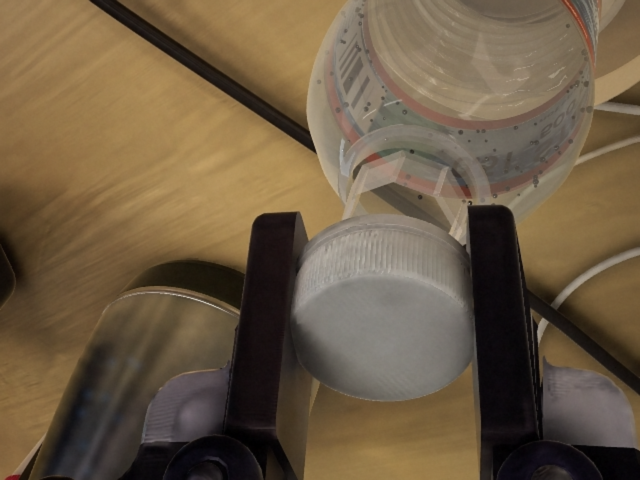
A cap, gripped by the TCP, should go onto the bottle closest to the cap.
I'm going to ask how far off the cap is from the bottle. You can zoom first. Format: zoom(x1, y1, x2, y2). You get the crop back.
zoom(210, 0, 580, 370)
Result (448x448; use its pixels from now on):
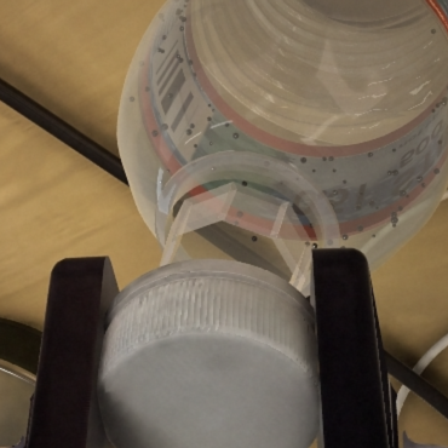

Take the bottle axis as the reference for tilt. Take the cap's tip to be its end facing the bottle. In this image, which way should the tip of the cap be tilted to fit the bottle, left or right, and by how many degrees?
Right, 11.7 degrees

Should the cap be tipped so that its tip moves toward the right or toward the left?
Its tip should move toward the right.
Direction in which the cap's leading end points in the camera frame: [0.10, -0.63, 0.77]

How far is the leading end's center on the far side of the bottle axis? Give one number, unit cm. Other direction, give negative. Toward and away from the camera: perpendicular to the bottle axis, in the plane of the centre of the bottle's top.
-0.9

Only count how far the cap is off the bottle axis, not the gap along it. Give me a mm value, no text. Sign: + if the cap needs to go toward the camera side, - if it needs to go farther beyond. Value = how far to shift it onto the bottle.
-9
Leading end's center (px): (210, 346)
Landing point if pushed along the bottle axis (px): (251, 236)
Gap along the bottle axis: 2.5 cm
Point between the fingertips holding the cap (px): (213, 291)
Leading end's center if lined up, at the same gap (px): (187, 386)

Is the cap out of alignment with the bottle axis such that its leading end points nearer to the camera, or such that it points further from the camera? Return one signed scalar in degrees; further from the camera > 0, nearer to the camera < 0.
3.3

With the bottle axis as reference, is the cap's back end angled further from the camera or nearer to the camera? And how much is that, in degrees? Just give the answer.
Nearer, 3.3°

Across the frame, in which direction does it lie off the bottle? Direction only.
right
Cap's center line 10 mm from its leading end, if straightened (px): (190, 401)
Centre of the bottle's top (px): (229, 275)
